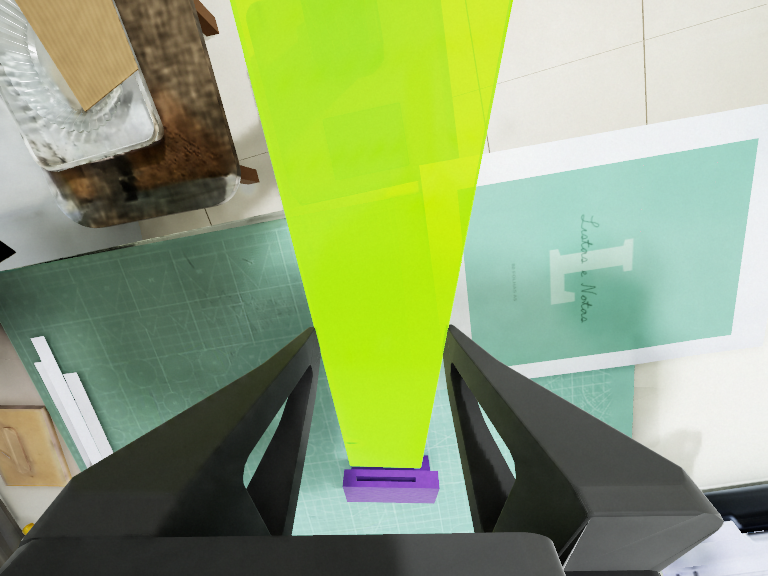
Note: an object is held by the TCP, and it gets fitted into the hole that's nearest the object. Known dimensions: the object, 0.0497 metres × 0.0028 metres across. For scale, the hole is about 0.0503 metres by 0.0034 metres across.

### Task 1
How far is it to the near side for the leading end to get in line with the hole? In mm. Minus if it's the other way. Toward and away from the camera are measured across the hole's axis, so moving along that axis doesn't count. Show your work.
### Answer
Leading end at (385, 465), hole at (385, 479)
Gap along the axis ≈ 54.5 mm
Pushed straight in, it lands at (385, 489)
Its miss has a component of 10.3 px to the near side
Scale that way ≈ 1.38 px/mm
Offset = 10.3 / 1.38 = 7.5 mm
So: -7.5
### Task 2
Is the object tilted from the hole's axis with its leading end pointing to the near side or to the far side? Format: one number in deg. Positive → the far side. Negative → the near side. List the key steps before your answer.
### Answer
If it were straight, the object would be seen about 18° from end-on
It's seen about 18° from end-on
Its tail end leans 18 - 18 = 0°
So: 0
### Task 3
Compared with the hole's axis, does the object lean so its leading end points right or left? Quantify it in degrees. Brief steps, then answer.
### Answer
Leading end at (385, 465)
50 mm back along its center line: (384, 435)
If it were straight, that would be at (384, 434)
The difference has a component of 0.3 px left
At about 1.69 px/mm, that's 0.3 / 1.69 = 0.2 mm
Its tail end leans asin(0.2 / 50) = 0° that way
So: 0 deg
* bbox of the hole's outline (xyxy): [355, 476, 415, 481]
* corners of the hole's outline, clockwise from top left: (356, 476), (415, 477), (415, 481), (355, 480)
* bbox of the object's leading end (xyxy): [350, 461, 420, 468]
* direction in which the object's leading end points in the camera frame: [0.01, 0.74, 0.67]
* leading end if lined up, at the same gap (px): (385, 453)
